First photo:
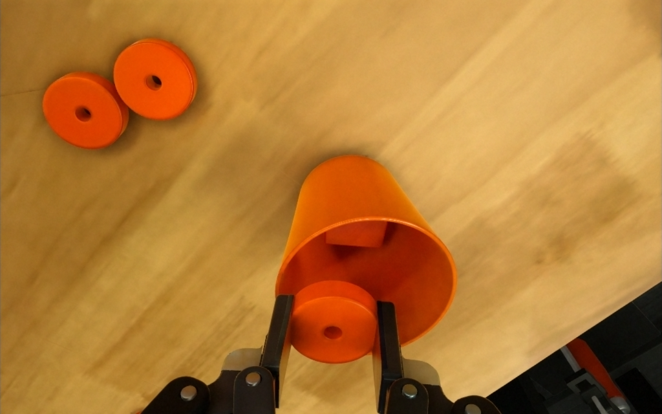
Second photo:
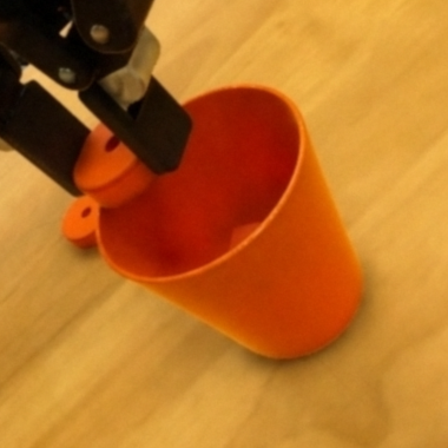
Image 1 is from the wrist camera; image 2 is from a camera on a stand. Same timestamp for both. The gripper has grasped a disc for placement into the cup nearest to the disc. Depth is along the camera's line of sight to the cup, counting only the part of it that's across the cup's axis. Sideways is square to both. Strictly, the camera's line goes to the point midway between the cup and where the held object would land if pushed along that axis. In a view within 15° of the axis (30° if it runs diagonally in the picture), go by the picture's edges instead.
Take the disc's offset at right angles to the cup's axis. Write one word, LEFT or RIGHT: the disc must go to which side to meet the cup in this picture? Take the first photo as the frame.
RIGHT

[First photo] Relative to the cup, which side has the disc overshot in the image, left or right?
Left

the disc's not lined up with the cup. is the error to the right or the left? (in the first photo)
to the left

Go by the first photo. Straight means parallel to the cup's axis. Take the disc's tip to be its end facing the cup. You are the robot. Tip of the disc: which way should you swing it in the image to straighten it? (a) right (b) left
b

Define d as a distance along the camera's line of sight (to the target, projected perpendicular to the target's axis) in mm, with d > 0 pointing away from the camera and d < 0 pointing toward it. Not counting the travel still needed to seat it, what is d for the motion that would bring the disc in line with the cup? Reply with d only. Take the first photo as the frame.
3
